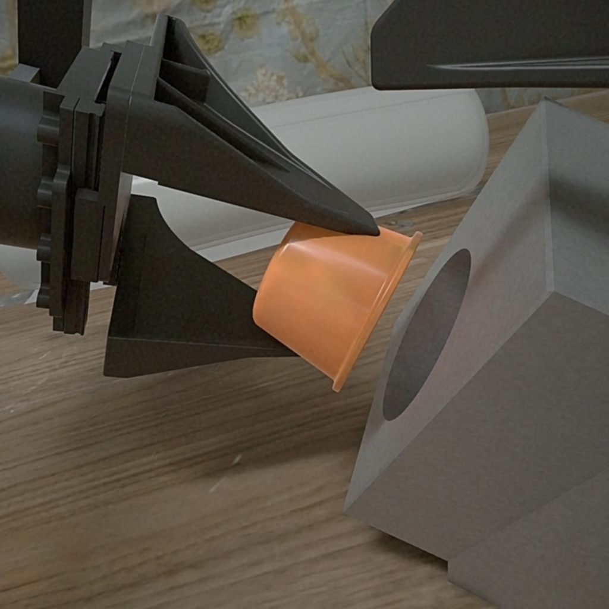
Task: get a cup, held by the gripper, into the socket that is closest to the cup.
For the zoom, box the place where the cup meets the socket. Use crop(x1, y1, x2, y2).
crop(200, 230, 490, 520)
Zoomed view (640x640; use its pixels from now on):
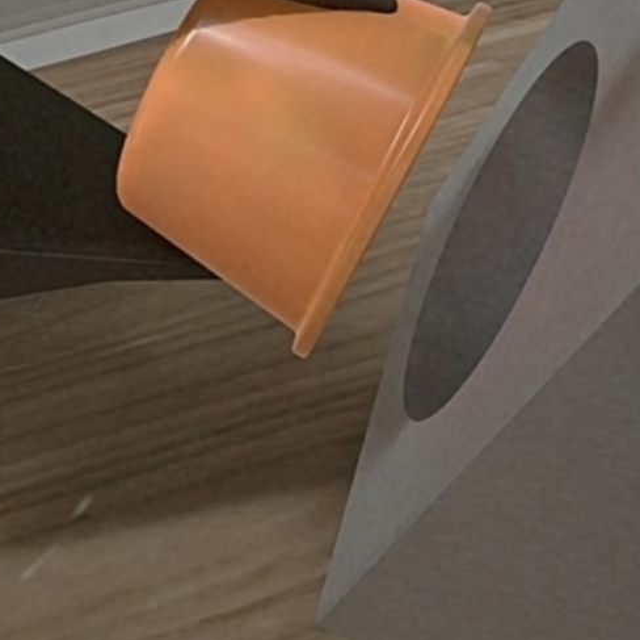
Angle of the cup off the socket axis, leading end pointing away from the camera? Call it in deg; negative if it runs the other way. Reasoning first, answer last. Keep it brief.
If it were straight, the cup would be seen about 83° from end-on
It's seen about 89° from end-on
Its back end leans 89 - 83 = 6° away from the camera, so its leading end points towards the camera
Final answer: -6
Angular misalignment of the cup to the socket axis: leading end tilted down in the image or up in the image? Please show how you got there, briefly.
Leading end at [398, 185]
30 mm back along its center line: [233, 97]
If it were straight, that would be at [226, 107]
The difference has a component of 11.7 px up in the image
At about 6.23 px/mm, that's 11.7 / 6.23 = 1.9 mm
Its back end leans asin(1.9 / 30) = 4° that way, so its leading end points down in the image
Final answer: down
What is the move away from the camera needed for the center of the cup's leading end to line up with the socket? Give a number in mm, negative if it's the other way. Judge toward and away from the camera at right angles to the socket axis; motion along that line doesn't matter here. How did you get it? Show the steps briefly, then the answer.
Leading end at [398, 185], socket at [492, 229]
Gap along the axis ≈ 16.4 mm
Pushed straight in, it lands at [492, 228]
Its miss has a component of 0.4 px away from the camera
Scale that way ≈ 1.36 px/mm
Offset = 0.4 / 1.36 = 0.3 mm
Final answer: -0.3
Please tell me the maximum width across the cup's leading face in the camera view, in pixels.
396 px
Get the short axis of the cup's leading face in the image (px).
6 px
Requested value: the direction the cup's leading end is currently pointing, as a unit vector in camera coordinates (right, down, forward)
[0.87, 0.47, -0.12]
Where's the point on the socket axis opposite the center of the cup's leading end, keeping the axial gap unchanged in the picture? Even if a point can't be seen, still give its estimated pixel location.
[397, 186]
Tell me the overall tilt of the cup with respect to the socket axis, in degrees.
7°
